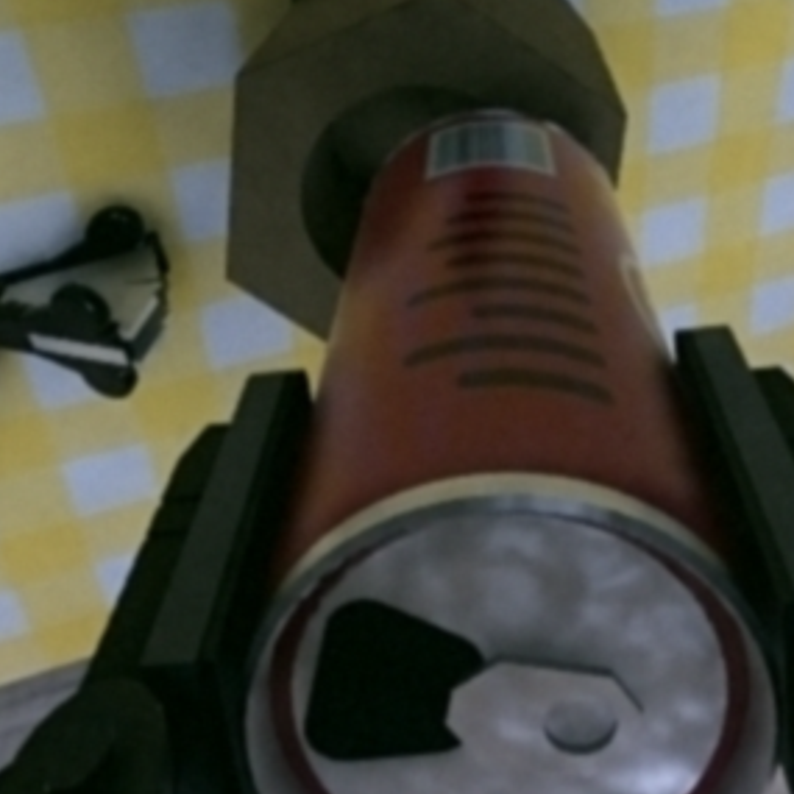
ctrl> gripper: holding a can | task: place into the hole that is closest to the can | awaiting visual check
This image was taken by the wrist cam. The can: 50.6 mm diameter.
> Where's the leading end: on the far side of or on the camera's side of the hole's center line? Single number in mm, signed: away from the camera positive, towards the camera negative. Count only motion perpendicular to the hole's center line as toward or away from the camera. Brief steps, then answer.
Leading end at (491, 225), hole at (421, 200)
Gap along the axis ≈ 14.3 mm
Pushed straight in, it lands at (490, 188)
Its miss has a component of 16.3 px towards the camera
Scale that way ≈ 4.27 px/mm
Offset = 16.3 / 4.27 = 3.8 mm
Answer: -3.8

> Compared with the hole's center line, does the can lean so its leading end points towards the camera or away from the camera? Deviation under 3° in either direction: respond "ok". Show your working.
If it were straight, the can would be seen about 32° from end-on
It's seen about 31° from end-on
Its back end leans 32 - 31 = 1° towards the camera, so its leading end points away from the camera
Answer: ok

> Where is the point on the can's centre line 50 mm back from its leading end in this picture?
(499, 427)

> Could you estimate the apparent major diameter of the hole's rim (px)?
244 px

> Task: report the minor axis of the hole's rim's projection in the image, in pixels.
223 px

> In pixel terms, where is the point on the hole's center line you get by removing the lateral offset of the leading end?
(415, 238)
